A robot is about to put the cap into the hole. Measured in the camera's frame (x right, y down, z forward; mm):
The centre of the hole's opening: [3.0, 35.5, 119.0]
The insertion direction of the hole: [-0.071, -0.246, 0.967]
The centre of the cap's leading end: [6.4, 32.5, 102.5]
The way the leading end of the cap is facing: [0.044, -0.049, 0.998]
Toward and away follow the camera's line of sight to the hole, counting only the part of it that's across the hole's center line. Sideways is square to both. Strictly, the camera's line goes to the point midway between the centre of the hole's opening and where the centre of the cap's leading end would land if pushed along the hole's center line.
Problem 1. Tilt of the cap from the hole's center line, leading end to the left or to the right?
right
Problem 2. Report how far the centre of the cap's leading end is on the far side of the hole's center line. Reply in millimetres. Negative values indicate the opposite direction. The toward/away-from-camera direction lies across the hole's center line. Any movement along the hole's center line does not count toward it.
-6
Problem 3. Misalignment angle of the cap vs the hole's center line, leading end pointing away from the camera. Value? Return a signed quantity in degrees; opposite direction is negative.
+13
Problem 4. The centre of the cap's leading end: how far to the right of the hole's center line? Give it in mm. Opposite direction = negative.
+4
